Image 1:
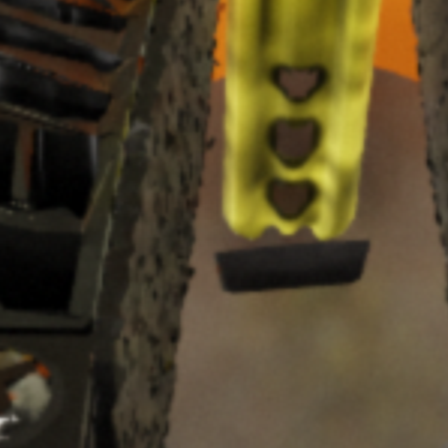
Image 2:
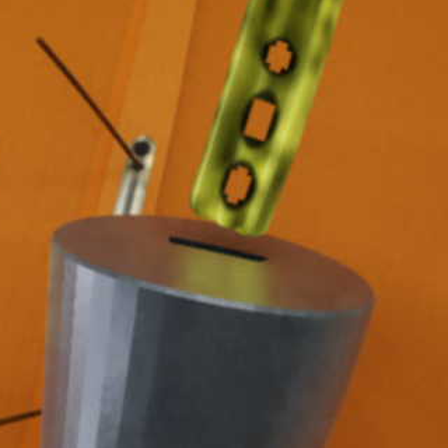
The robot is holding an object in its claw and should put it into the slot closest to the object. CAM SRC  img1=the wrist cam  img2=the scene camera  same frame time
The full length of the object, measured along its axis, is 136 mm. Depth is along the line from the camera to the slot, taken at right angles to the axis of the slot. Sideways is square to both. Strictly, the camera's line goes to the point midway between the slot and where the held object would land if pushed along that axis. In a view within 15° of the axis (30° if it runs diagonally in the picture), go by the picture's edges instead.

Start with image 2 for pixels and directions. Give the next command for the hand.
Swing the object's back end 11° to the left, pivoting on its leading end. Shift the object 2.1 mm nearer to the camera. Then guide it straight in.
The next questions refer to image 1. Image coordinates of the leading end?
(288, 231)
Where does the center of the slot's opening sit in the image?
(291, 266)
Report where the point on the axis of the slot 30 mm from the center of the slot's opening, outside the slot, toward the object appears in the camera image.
(241, 113)
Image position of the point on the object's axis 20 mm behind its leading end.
(295, 130)
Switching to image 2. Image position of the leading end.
(223, 225)
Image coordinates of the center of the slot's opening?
(216, 249)
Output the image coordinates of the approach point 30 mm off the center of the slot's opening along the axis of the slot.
(239, 58)
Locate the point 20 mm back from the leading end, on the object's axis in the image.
(263, 107)
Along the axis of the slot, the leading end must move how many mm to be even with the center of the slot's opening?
3.5 mm
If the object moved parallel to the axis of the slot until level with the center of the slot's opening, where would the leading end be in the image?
(219, 246)
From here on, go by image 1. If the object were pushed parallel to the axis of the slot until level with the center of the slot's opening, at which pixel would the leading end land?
(293, 247)
